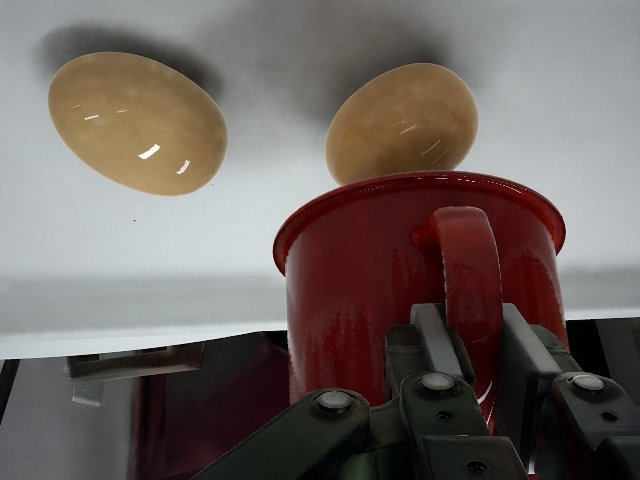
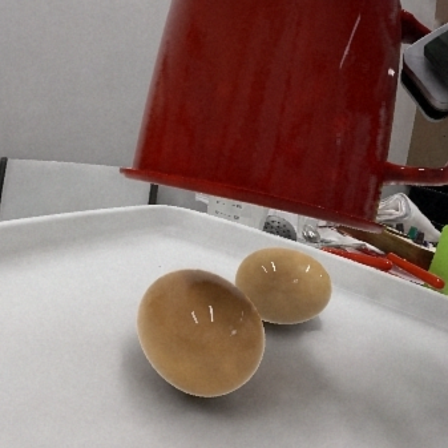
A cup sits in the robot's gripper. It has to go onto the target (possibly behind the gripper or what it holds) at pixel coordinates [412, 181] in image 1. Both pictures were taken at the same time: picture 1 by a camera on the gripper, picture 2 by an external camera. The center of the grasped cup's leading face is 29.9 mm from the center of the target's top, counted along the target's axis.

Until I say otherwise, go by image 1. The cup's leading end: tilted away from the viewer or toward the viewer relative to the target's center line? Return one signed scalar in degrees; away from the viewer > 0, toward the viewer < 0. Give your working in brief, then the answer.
Leading end at (414, 243)
10 mm back along its center line: (417, 271)
If it were straight, that would be at (418, 271)
The difference has a component of 0.2 px away from the viewer
At about 1.36 px/mm, that's 0.2 / 1.36 = 0.1 mm
Its back end leans asin(0.1 / 10) = 1° that way, so its leading end points toward the viewer
Answer: -1

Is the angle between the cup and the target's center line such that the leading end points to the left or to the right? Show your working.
Leading end at (414, 243)
10 mm back along its center line: (417, 271)
If it were straight, that would be at (418, 271)
The difference has a component of 1.7 px to the left
At about 3.18 px/mm, that's 1.7 / 3.18 = 0.5 mm
Its back end leans asin(0.5 / 10) = 3° that way, so its leading end points to the right
Answer: Right

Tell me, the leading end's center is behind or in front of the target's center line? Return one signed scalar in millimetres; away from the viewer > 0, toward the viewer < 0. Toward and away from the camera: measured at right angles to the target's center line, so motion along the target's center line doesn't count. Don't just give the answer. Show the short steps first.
Image 1: leading end at (414, 243), target at (412, 181)
Image 2: leading end at (253, 201), target at (209, 277)
Let g be the gap along the axis, d the offset away from image 1's camera, and s the offset to the right in image 1
s ≈ -2.7 mm
In image 1 it looks 20.0 mm out along the axis: 0.84 g + 0.54 d = 20.0
In image 2 it looks 9.9 mm across the axis (right is positive): -0.98 d - 0.18 s = 9.9
Solving: g = 30.0 mm, d = -9.6 mm
Answer: -9.6
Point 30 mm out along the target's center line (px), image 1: (424, 255)
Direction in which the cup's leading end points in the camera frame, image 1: [-0.02, -0.89, 0.46]
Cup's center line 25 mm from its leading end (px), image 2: (267, 131)
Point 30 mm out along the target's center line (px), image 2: (225, 195)
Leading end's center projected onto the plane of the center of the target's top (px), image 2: (236, 282)
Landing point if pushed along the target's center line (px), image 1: (402, 167)
